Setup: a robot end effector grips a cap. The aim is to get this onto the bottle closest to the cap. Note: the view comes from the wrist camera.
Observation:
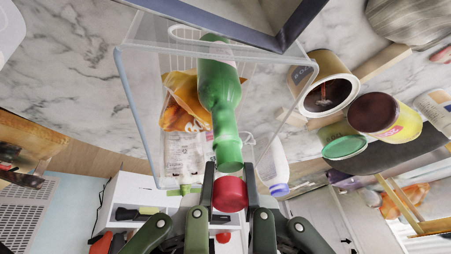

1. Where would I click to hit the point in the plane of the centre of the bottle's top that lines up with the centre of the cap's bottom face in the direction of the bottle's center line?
x=226, y=166
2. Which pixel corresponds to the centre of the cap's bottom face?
x=229, y=186
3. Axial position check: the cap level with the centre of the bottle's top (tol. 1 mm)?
no
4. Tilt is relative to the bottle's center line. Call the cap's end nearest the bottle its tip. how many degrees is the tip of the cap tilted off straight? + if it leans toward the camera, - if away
-18°
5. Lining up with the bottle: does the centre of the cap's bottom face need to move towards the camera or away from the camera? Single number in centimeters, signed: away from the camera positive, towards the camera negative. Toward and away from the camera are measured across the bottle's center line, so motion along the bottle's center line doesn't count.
0.2
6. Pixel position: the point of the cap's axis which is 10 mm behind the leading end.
x=228, y=198
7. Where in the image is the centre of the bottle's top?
x=230, y=167
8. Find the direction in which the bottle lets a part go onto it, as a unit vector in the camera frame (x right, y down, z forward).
[-0.11, -0.79, 0.60]
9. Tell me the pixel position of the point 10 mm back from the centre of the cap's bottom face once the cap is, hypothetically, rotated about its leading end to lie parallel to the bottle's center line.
x=230, y=200
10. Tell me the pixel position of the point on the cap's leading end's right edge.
x=245, y=185
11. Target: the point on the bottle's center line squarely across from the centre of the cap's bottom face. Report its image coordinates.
x=233, y=186
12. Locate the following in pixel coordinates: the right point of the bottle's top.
x=243, y=165
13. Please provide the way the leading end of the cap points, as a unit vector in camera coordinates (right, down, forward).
[0.03, -0.58, 0.81]
